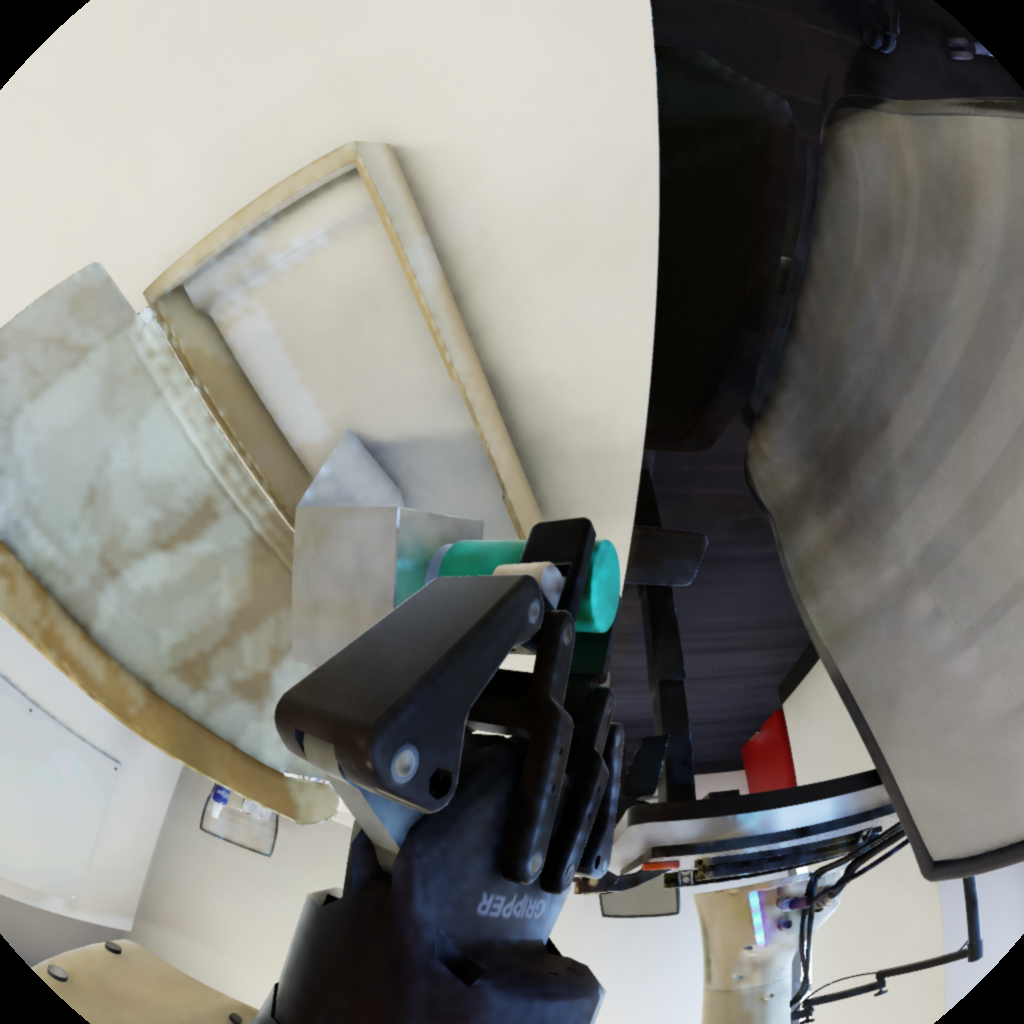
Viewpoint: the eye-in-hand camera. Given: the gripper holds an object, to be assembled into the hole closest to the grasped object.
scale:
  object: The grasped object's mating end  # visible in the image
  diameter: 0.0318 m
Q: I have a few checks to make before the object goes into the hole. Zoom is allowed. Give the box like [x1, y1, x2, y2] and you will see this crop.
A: [340, 460, 670, 790]
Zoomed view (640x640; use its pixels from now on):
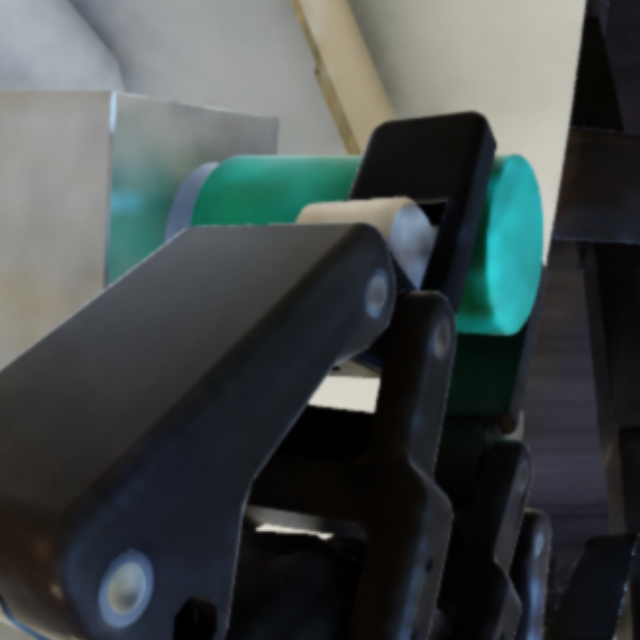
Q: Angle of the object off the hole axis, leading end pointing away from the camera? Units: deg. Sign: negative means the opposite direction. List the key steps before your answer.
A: Leading end at (237, 232)
50 mm back along its center line: (468, 245)
If it were straight, that would be at (476, 249)
The difference has a component of 7.1 px toward the camera
At about 1.53 px/mm, that's 7.1 / 1.53 = 4.6 mm
Its back end leans asin(4.6 / 50) = 5° that way, so its leading end points away from the camera
Final answer: 5
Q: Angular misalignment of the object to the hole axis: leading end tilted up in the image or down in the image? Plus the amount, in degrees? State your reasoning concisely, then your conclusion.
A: Leading end at (237, 232)
50 mm back along its center line: (468, 245)
If it were straight, that would be at (476, 249)
The difference has a component of 3.6 px up in the image
At about 5.61 px/mm, that's 3.6 / 5.61 = 0.6 mm
Its back end leans asin(0.6 / 50) = 1° that way, so its leading end points down in the image
Final answer: Down, 1°
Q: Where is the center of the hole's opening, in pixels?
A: (209, 240)
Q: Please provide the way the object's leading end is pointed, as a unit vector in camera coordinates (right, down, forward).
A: [-0.86, 0.03, 0.50]
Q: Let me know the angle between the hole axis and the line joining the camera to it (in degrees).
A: 57°
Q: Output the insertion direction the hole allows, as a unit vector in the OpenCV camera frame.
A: [-0.91, 0.00, 0.43]
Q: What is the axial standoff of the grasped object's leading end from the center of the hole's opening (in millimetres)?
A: 6.5 mm
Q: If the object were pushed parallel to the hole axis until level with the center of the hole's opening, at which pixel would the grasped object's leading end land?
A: (210, 230)
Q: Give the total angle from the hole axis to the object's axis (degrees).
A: 5°
